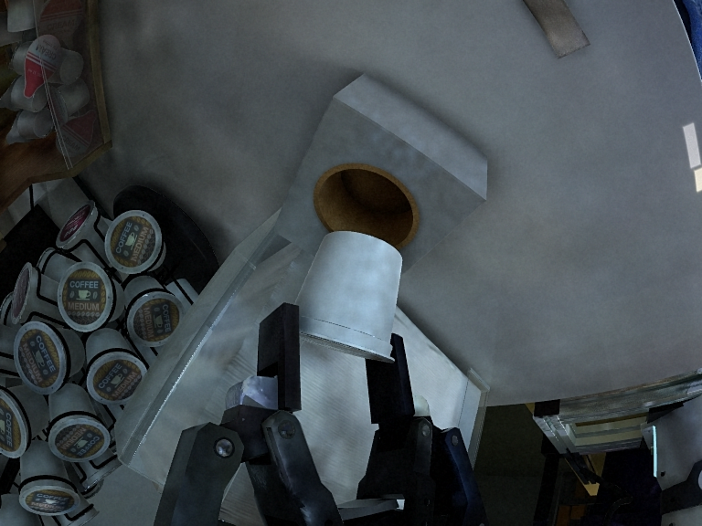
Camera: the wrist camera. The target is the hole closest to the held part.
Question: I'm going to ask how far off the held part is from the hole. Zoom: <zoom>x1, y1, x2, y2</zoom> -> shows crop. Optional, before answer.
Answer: <zoom>230, 130, 480, 380</zoom>
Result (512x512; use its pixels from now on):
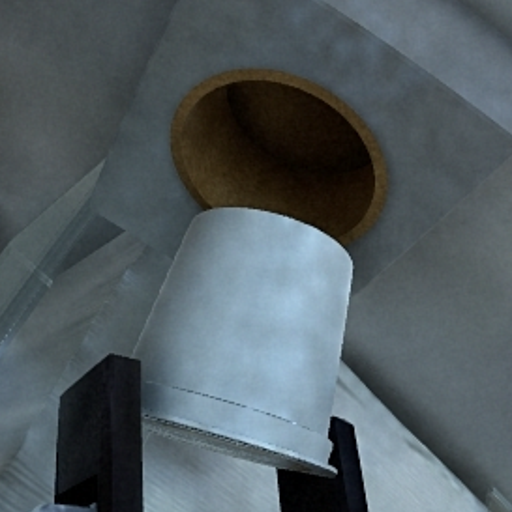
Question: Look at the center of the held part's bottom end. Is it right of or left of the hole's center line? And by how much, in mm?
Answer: 6.9 mm right
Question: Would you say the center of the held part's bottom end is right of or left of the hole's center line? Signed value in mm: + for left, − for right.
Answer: -6.9
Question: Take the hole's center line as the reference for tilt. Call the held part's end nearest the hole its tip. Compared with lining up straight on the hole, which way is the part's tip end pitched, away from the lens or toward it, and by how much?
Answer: Toward the lens, 20°
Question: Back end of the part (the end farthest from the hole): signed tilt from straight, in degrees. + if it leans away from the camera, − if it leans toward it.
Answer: 20°
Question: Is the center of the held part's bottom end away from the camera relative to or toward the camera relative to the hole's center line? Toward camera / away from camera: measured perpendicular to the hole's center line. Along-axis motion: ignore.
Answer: Away
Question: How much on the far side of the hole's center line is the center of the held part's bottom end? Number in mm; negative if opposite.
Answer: 13.9
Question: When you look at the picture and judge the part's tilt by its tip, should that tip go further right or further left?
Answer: The tip should go further right.
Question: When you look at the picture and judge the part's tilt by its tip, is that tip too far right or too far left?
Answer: The tip is too far left.
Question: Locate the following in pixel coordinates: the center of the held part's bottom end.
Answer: [271, 246]
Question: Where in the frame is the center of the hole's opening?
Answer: [274, 169]
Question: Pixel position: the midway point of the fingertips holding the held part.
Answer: [217, 398]
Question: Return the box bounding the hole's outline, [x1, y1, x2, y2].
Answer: [181, 80, 374, 244]
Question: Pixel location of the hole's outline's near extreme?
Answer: [310, 93]
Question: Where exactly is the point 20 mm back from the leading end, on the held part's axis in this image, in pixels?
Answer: [247, 331]
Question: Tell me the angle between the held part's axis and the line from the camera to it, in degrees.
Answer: 69
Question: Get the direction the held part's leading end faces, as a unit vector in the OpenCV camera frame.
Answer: [0.27, -0.91, 0.32]
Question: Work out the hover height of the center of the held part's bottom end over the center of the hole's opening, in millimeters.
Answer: 7.5
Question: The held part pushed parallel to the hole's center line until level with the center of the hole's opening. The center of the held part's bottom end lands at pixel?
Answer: [282, 223]
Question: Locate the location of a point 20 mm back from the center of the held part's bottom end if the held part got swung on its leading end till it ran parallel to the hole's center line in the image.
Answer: [239, 313]
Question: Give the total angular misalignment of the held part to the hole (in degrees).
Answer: 22
